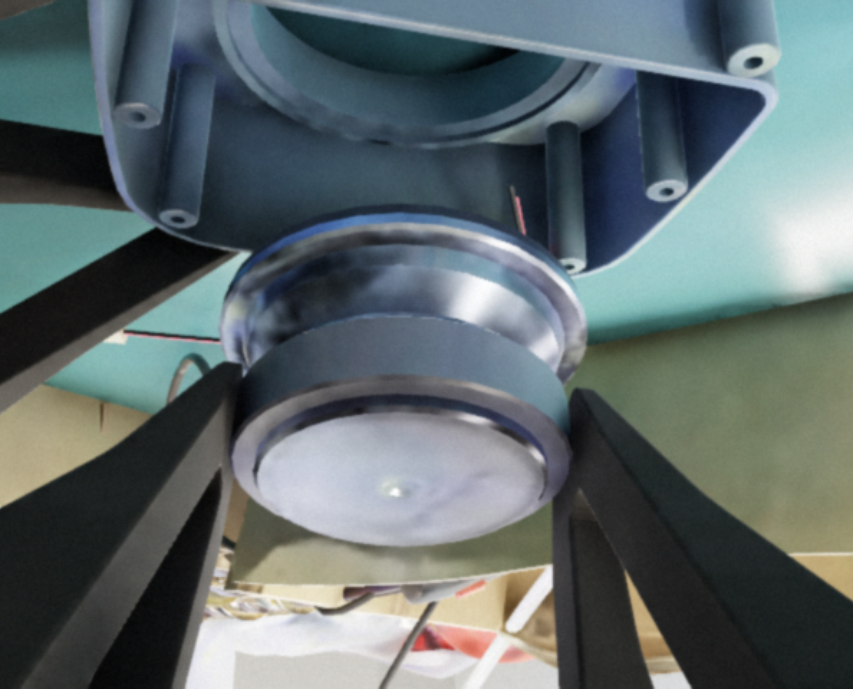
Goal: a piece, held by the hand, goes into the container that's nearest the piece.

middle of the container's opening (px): (409, 175)
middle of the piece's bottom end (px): (403, 328)
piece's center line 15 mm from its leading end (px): (402, 415)
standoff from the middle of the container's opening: 15 mm
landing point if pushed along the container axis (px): (406, 238)

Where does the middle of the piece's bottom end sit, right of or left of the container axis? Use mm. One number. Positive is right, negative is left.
0

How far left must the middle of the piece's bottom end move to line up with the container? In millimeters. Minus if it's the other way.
0

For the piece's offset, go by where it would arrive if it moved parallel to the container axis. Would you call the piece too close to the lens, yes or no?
No

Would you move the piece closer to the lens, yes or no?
Yes

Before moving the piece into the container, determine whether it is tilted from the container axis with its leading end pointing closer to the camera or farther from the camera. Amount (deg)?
14.4° farther

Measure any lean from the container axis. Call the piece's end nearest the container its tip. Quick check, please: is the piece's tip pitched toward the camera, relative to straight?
No

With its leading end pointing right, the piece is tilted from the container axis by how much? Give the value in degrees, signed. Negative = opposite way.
-0.4
